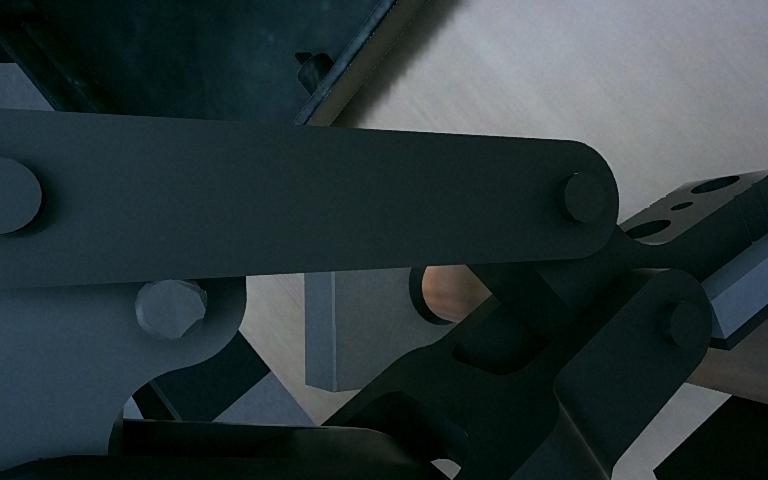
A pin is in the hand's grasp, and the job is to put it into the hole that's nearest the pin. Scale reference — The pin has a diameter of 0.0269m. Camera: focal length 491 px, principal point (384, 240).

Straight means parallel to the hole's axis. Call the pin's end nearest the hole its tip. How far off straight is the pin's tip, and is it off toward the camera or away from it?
12°, away from the camera
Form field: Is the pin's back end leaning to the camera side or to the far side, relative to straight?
The back end leans 12° to the camera side.
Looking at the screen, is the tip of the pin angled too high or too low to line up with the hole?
Too high
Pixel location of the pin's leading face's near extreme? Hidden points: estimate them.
(420, 287)
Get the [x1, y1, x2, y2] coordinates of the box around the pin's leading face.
[420, 251, 481, 319]
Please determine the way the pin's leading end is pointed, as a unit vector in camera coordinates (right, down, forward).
[-0.33, 0.03, 0.94]
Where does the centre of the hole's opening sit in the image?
(440, 286)
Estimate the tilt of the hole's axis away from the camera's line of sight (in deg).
38
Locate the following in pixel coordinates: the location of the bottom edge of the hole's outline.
(445, 325)
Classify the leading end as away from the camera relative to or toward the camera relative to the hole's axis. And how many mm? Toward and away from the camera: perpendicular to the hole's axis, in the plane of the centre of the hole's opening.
2 mm away
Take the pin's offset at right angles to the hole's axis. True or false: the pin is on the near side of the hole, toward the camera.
False
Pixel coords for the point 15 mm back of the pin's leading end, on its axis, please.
(471, 287)
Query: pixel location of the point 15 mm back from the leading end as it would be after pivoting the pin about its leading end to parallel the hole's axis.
(477, 282)
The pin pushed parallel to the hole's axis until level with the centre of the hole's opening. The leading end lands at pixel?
(444, 286)
